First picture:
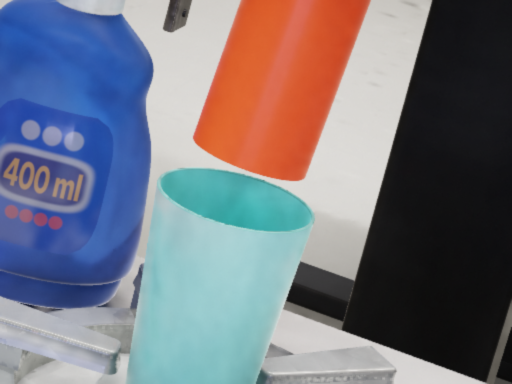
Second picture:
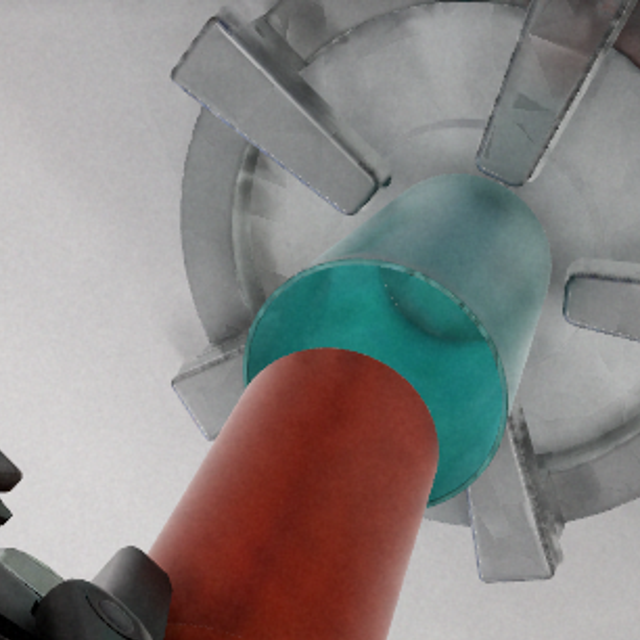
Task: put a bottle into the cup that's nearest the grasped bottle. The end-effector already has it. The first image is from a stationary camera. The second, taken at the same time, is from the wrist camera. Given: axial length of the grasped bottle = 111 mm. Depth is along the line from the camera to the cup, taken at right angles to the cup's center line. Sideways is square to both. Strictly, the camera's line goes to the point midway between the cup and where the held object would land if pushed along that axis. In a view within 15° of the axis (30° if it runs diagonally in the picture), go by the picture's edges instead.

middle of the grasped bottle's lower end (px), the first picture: (248, 157)
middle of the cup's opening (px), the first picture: (236, 199)
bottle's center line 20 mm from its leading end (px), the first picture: (272, 93)
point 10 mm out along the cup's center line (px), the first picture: (244, 167)
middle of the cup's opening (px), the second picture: (370, 390)
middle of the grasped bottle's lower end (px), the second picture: (334, 443)
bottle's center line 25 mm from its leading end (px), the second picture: (303, 517)
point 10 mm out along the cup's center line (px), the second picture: (353, 415)
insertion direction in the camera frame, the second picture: [0.35, -0.44, 0.82]
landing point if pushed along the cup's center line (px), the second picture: (360, 406)
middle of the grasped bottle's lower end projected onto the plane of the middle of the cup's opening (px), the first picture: (237, 203)
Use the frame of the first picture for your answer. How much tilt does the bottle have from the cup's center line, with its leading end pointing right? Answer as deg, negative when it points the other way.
-5
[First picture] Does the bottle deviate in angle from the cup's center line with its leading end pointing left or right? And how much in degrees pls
5° left
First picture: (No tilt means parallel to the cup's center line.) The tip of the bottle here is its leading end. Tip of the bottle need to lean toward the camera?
No
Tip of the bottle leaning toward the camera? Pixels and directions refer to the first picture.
Yes
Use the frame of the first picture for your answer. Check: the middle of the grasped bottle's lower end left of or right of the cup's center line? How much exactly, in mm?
0.5 mm right
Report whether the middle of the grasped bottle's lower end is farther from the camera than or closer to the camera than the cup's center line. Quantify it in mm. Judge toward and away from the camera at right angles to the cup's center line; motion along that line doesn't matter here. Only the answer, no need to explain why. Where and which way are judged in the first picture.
3.8 mm closer
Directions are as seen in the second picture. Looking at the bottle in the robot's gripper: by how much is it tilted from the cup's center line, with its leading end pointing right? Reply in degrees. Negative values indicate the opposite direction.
-6
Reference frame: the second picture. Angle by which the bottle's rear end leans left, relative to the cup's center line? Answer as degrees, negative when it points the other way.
-6
